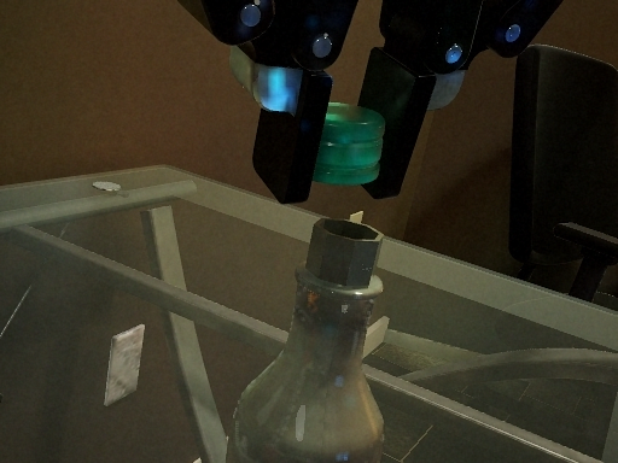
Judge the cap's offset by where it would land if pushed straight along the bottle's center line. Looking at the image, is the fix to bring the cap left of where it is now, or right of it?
The fix is to bring it right.
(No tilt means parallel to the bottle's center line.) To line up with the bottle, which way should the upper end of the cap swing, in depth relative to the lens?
Away from the lens
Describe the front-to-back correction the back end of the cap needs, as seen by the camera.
Leaning away from the camera
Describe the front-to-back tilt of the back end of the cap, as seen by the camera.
Leaning toward the camera
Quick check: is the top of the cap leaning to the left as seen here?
Yes.
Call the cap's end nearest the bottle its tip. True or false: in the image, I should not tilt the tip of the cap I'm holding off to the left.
False
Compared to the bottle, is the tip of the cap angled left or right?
Right.
